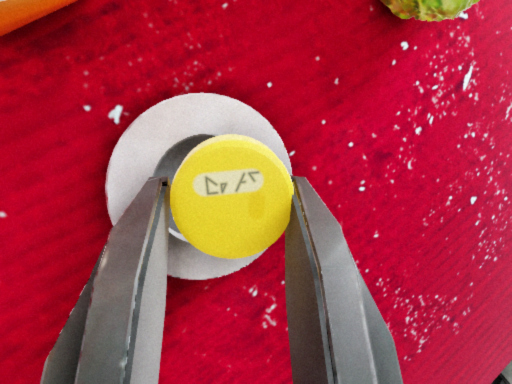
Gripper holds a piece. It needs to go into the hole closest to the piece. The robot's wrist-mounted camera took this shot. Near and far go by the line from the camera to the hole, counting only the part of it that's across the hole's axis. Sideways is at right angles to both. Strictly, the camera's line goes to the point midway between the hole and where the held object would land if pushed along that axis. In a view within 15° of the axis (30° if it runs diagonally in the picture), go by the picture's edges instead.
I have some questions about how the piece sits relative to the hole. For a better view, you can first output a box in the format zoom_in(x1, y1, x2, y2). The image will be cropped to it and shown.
zoom_in(80, 50, 360, 330)
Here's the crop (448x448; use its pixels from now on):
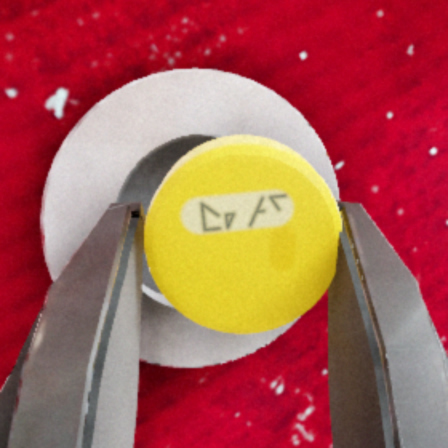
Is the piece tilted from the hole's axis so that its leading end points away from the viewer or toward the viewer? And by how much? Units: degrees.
Away, 10 deg
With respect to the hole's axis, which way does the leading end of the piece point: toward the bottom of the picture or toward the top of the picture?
Up
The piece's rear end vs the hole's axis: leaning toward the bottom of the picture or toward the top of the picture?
Down
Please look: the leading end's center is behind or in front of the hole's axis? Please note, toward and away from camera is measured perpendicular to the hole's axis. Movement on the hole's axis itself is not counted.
Behind
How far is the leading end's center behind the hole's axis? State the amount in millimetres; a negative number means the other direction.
4.5
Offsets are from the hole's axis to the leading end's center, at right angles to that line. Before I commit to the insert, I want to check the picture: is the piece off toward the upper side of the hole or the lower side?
It's off toward the upper side in the picture.
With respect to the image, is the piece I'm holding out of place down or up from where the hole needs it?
up
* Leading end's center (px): (243, 225)
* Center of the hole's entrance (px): (207, 224)
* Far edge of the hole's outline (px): (278, 264)
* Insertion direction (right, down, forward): [-0.36, -0.15, 0.92]
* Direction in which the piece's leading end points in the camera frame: [-0.10, -0.26, 0.96]
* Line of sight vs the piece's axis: 15 deg
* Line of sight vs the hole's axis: 15 deg
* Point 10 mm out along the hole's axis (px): (220, 233)
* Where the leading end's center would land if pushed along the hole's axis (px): (236, 221)
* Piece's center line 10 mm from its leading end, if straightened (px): (262, 234)
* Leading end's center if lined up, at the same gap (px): (213, 228)
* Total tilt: 16 deg
